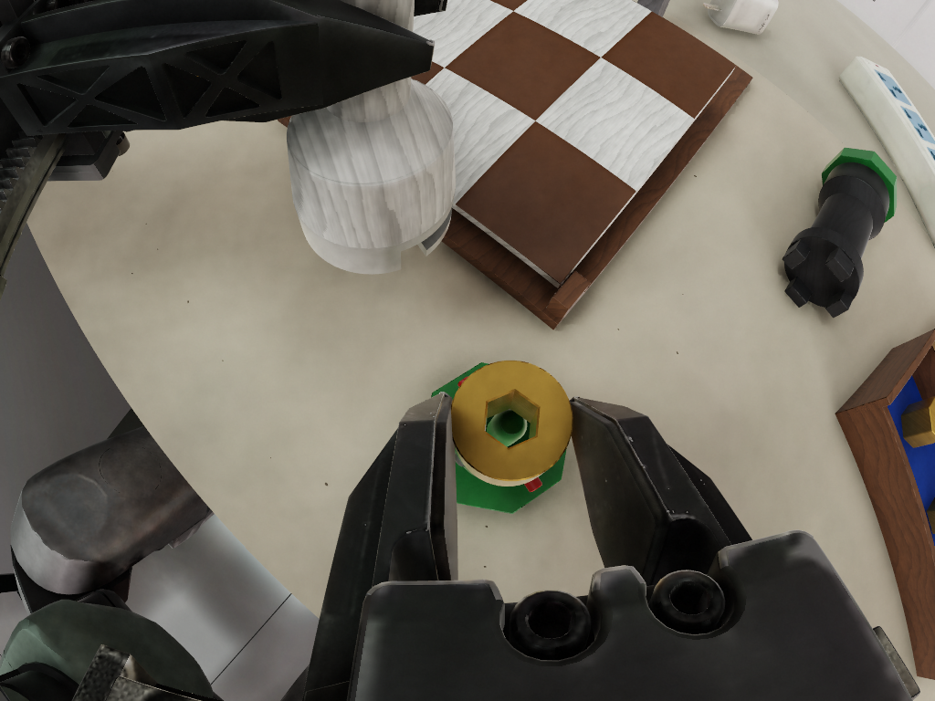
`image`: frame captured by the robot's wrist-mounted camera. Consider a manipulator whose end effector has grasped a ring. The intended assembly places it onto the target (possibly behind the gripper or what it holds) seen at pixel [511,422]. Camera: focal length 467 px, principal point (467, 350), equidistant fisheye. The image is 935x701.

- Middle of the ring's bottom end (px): (507, 433)
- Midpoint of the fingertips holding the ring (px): (507, 413)
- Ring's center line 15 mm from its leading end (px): (511, 420)
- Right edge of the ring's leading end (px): (560, 431)
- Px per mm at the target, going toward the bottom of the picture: 3.9
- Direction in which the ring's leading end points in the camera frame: [0.03, 0.35, 0.94]
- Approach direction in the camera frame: [-0.07, 0.31, 0.95]
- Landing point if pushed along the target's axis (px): (505, 434)

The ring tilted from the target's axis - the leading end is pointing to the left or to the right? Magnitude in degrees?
Right, 6 degrees

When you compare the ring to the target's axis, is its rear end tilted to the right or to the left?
Left

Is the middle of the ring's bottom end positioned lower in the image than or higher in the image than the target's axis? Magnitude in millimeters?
Lower, 3.1 mm

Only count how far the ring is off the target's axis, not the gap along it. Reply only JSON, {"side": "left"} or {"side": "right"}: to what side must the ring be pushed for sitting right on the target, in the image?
{"side": "right"}

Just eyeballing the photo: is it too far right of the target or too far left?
It's too far left.

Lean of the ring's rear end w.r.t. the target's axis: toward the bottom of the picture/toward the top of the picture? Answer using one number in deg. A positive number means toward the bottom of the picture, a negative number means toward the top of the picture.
-2
